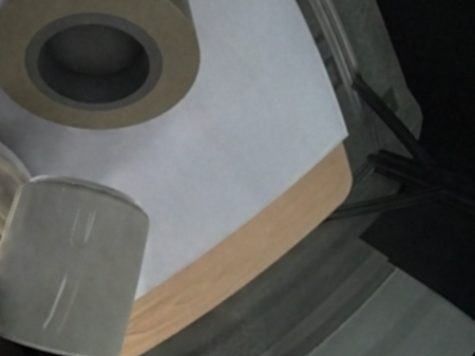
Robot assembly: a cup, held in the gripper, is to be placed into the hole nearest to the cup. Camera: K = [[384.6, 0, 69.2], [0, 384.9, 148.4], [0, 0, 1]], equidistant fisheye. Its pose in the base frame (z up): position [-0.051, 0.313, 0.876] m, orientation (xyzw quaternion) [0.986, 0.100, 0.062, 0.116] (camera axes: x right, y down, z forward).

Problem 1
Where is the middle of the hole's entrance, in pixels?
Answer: [93, 67]
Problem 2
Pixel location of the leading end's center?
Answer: [85, 198]
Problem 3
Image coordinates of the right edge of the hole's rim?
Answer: [149, 71]
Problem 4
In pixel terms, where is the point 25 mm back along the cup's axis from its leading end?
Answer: [72, 250]
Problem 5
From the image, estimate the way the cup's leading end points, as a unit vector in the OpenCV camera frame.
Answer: [0.25, -0.89, 0.37]
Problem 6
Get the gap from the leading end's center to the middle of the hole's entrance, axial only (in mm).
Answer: 83.2
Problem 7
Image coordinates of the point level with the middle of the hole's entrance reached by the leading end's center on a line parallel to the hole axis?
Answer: [93, 68]
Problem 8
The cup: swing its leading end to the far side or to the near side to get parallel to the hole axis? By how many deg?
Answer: 10° to the far side
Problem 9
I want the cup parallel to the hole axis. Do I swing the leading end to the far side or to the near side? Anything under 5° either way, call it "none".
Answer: far side
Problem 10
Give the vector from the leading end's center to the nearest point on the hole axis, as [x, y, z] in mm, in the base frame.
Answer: [-0.1, 0.4, 0.4]
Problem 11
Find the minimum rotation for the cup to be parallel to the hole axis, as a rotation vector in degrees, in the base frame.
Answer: [-12, 6, 6]
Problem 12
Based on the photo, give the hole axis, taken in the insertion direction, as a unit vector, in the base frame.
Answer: [0.00, 0.70, -0.72]
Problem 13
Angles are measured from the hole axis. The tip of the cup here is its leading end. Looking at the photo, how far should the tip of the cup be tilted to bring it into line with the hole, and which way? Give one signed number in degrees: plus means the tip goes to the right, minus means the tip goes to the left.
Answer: -10°
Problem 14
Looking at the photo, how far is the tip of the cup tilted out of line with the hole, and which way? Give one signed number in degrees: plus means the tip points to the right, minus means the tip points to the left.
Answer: 10°
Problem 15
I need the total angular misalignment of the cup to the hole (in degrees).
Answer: 14
